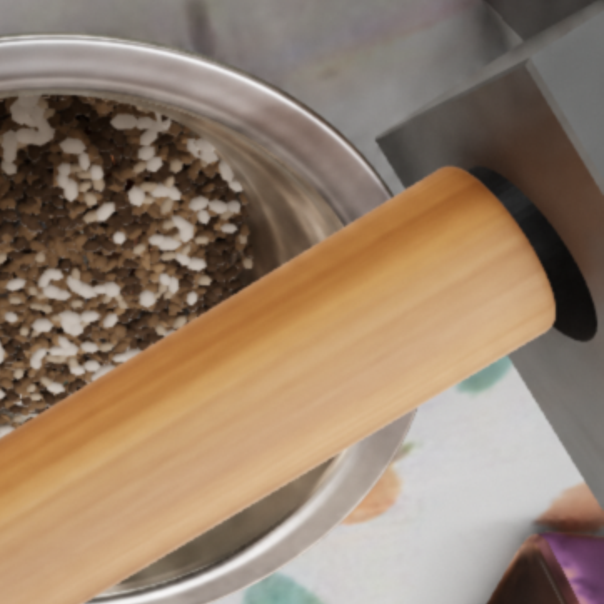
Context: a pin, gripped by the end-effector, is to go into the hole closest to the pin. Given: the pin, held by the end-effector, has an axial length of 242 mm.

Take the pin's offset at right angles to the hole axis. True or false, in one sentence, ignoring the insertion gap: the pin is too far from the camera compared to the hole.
True, it is too far from the camera.
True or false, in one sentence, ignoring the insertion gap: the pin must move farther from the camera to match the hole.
False, it must not move farther from the camera.
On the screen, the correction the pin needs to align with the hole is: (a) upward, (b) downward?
(b) downward
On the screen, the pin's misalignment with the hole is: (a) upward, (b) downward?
(a) upward
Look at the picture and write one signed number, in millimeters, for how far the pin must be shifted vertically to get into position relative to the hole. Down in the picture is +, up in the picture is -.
+3 mm
